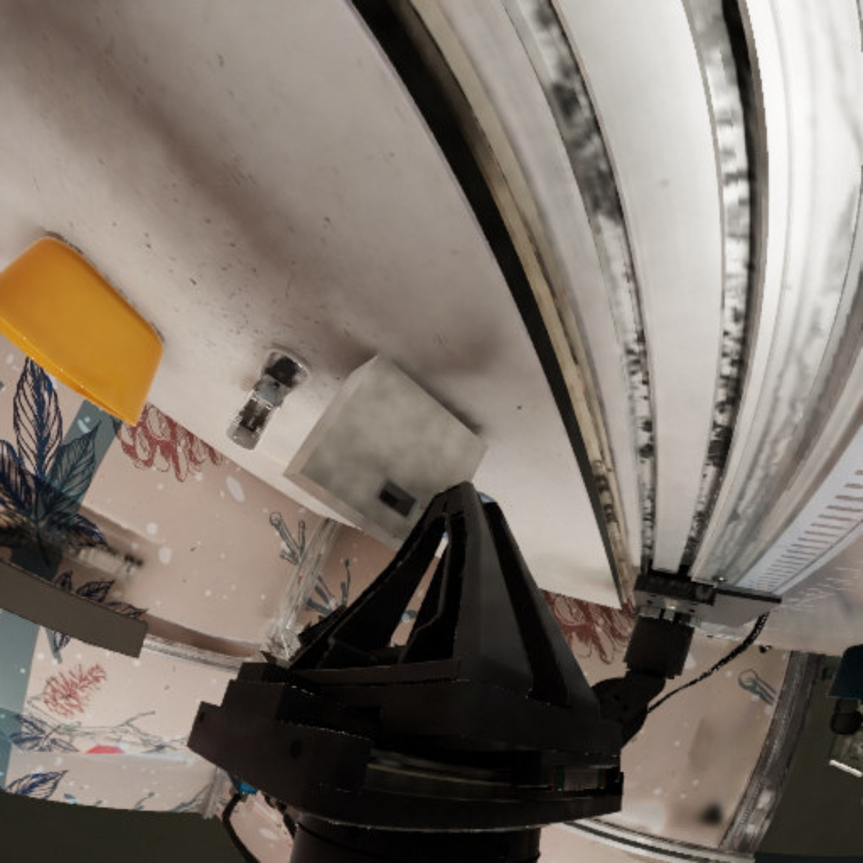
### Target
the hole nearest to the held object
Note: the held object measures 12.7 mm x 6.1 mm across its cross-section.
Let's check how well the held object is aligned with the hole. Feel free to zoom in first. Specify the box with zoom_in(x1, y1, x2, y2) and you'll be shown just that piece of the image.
zoom_in(360, 460, 530, 630)
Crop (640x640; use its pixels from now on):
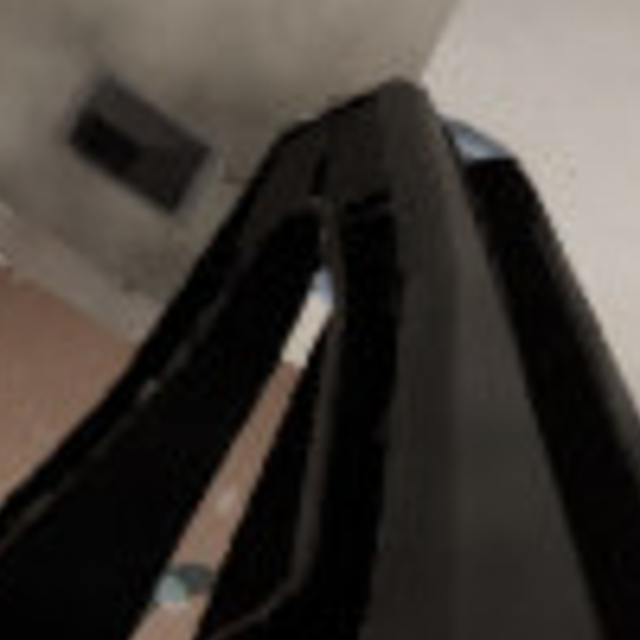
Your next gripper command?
Tilt the held object's back end 6° down in the image and 8° closer to the camera, pivoting on its leading end. Turn it 6° clockwise, as seen from its back end. Move the held object 3.1 mm up in the image and 7.9 mm closer to the camera. Then slide it straight in.
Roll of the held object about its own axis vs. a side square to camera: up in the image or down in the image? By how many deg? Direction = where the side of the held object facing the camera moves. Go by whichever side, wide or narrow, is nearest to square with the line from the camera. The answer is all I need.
Up, 29°
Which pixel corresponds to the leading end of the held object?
(274, 182)
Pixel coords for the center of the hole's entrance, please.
(139, 145)
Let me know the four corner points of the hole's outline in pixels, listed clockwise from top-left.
(104, 72), (211, 149), (174, 216), (64, 141)
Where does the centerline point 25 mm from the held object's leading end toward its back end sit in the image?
(457, 164)
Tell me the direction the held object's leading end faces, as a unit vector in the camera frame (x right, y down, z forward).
[-0.64, 0.20, 0.74]
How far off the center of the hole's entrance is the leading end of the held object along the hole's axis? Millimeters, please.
14.4 mm
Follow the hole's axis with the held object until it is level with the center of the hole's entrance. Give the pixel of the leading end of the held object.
(202, 177)
